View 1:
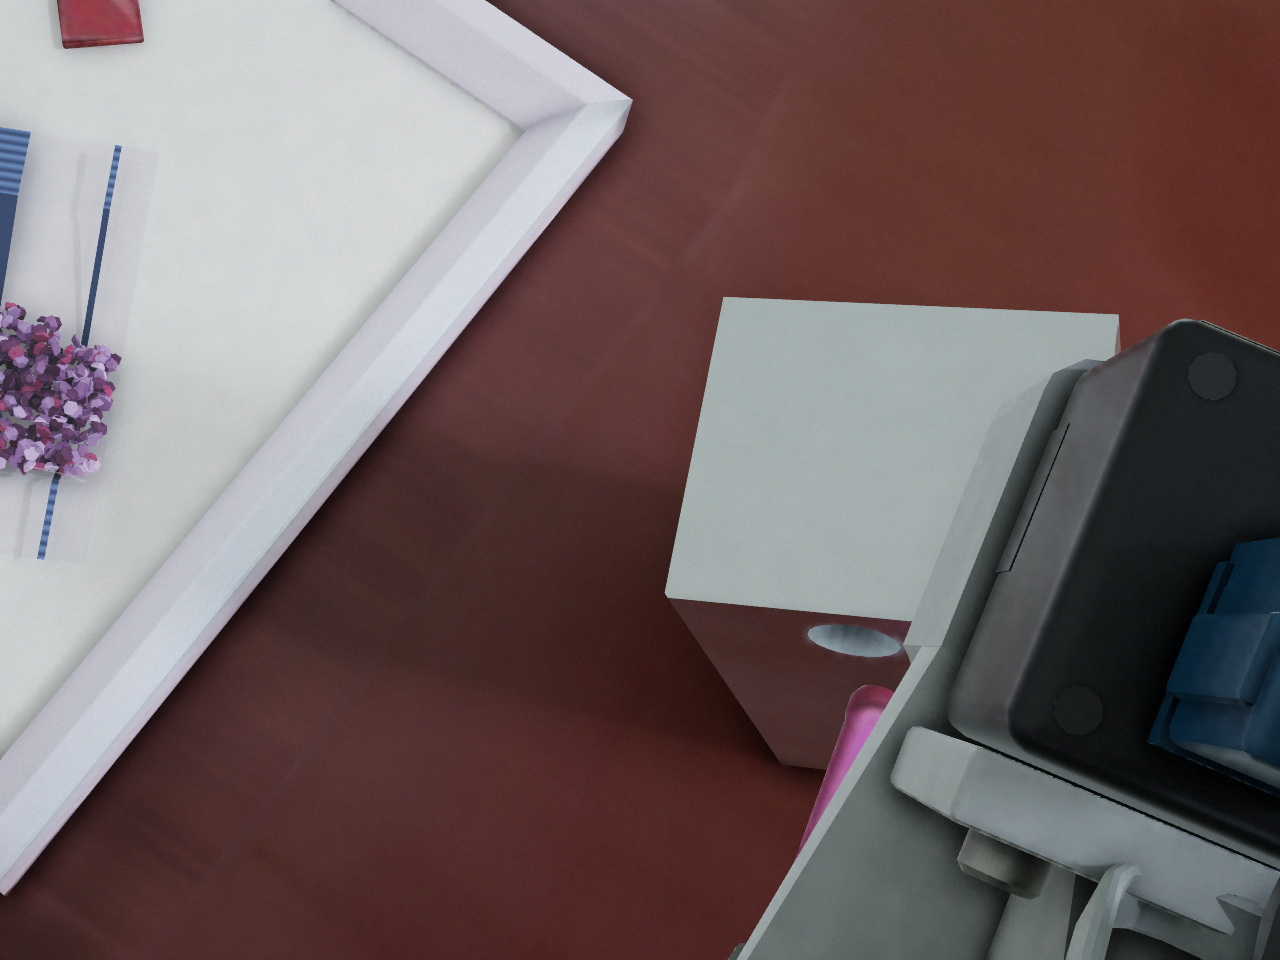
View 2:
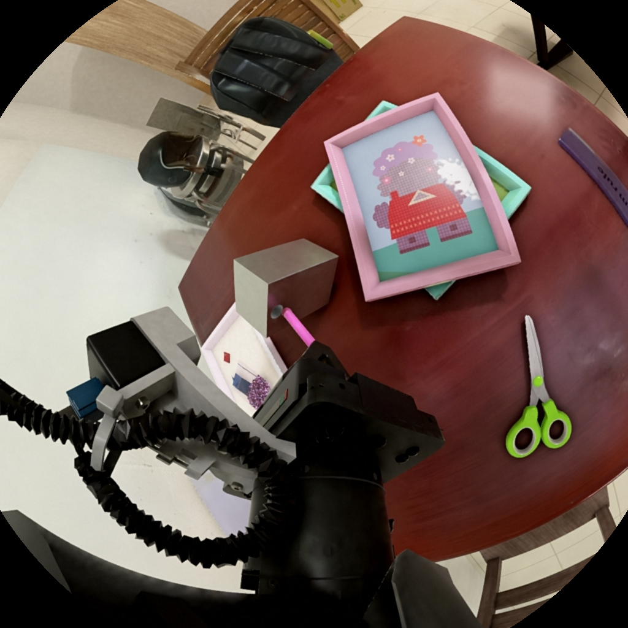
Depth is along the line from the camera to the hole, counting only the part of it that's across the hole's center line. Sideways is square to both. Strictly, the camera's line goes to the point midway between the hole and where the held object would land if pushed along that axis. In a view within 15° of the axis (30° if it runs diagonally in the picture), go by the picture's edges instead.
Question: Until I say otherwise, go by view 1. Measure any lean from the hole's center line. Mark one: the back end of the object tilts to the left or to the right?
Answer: left
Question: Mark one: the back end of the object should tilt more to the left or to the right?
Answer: right
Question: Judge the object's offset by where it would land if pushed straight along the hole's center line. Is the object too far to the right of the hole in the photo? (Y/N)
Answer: Y
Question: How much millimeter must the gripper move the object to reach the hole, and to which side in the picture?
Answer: 5 mm to the left
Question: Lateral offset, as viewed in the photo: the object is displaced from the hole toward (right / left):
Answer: Right
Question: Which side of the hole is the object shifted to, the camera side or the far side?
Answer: The far side, 2 mm.
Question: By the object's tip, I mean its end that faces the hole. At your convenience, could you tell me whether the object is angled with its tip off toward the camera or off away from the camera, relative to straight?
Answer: Away
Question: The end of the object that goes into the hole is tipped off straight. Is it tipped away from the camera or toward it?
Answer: away
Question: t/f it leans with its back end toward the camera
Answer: true
